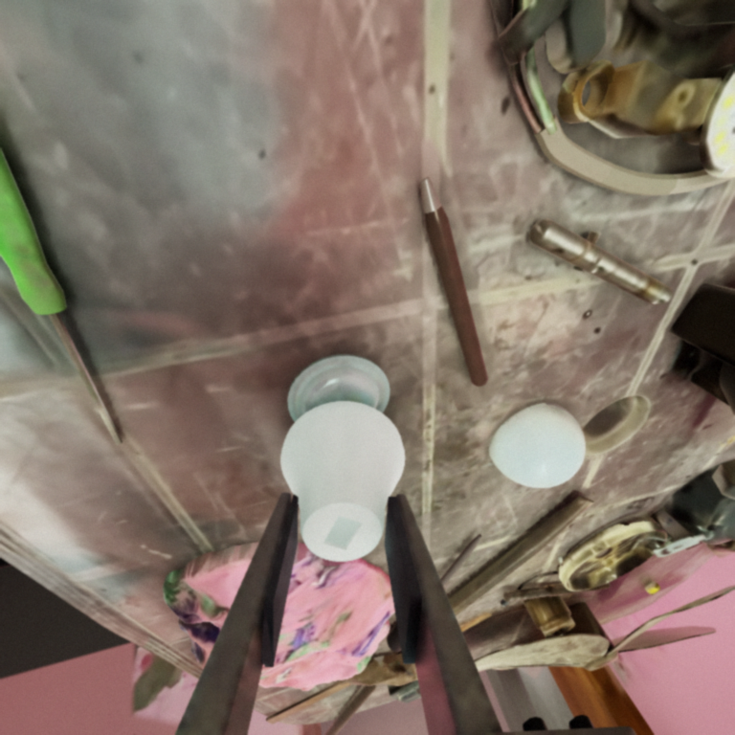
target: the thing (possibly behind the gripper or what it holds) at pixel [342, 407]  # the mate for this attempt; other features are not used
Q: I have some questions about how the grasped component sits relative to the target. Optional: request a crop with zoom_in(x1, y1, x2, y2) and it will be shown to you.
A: zoom_in(170, 380, 450, 660)
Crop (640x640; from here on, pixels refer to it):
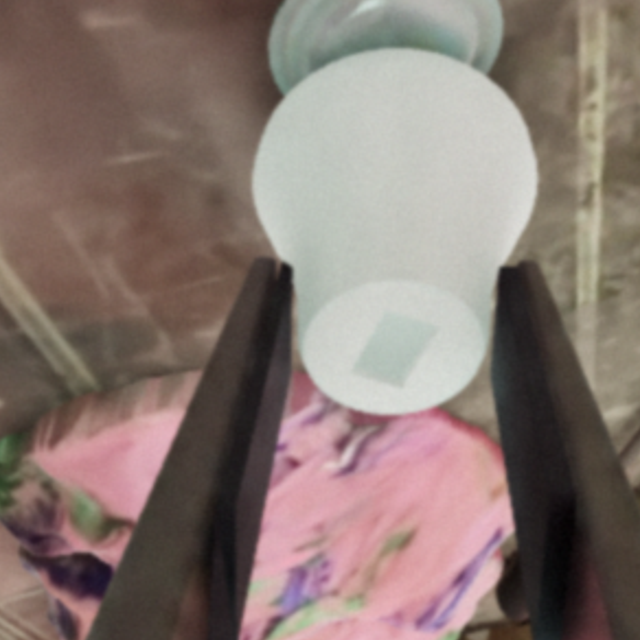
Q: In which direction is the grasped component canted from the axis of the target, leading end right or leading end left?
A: Right
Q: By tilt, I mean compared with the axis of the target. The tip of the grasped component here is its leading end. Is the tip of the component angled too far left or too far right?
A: Too far right
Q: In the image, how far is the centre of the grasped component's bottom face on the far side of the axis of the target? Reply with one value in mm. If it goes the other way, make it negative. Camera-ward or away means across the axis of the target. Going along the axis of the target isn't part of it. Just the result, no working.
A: 20.9
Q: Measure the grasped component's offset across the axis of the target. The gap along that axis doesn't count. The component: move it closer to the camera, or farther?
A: Closer
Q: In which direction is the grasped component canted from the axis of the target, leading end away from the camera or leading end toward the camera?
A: Away
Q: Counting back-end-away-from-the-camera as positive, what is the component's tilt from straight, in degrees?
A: -13 degrees
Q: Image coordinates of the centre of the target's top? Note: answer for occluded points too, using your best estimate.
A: (394, 62)
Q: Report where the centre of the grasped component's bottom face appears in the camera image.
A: (397, 165)
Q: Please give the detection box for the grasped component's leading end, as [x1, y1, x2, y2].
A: [260, 45, 529, 269]
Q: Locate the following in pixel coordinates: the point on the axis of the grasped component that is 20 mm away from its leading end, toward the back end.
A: (396, 229)
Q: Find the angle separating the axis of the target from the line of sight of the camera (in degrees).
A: 41
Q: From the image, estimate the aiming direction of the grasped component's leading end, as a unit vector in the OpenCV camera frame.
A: [-0.06, -0.36, 0.93]
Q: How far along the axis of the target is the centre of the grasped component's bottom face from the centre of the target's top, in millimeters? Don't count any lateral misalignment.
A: 8.8 mm
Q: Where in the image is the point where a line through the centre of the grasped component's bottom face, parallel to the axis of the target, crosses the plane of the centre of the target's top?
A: (390, 135)
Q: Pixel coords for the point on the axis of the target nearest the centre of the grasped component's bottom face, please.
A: (401, 90)
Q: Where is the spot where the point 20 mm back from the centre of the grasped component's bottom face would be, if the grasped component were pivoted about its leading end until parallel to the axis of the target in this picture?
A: (414, 243)
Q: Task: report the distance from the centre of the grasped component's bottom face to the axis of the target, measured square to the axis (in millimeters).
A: 21.4
